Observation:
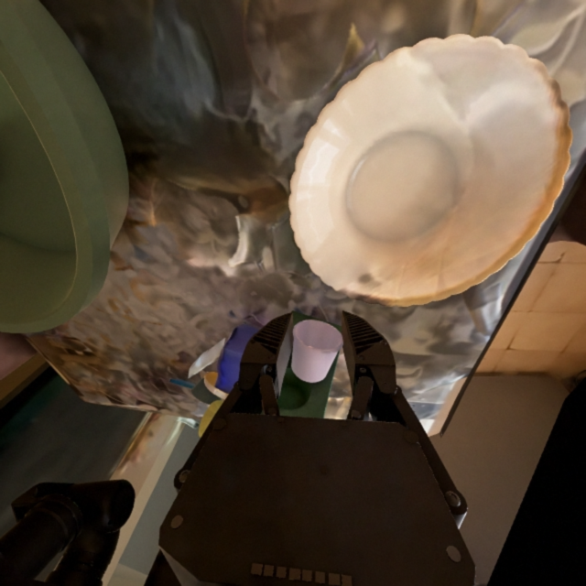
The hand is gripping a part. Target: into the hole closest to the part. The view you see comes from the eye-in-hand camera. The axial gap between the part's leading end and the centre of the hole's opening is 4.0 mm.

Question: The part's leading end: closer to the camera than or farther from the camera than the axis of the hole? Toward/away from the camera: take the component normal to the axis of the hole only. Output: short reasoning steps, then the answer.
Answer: Leading end at (308, 369), hole at (288, 387)
Gap along the axis ≈ 4.0 mm
Pushed straight in, it lands at (307, 372)
Its miss has a component of 19.1 px farther from the camera
Scale that way ≈ 1.03 px/mm
Offset = 19.1 / 1.03 = 18.5 mm
=> Farther

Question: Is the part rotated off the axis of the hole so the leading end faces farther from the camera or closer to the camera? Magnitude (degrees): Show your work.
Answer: If it were straight, the part would be seen about 38° from end-on
It's seen about 48° from end-on
Its rear end leans 48 - 38 = 10° farther from the camera, so its leading end points closer to the camera
=> Closer, 10°

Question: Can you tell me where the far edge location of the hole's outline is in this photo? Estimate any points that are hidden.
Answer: (293, 368)

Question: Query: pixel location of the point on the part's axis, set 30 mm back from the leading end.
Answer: (316, 341)

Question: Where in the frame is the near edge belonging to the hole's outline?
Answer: (282, 408)

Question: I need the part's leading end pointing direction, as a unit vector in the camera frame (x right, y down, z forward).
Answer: [-0.18, 0.88, 0.44]

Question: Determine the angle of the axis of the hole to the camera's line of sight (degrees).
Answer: 33°

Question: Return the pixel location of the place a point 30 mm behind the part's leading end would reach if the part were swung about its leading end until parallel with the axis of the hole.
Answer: (315, 346)
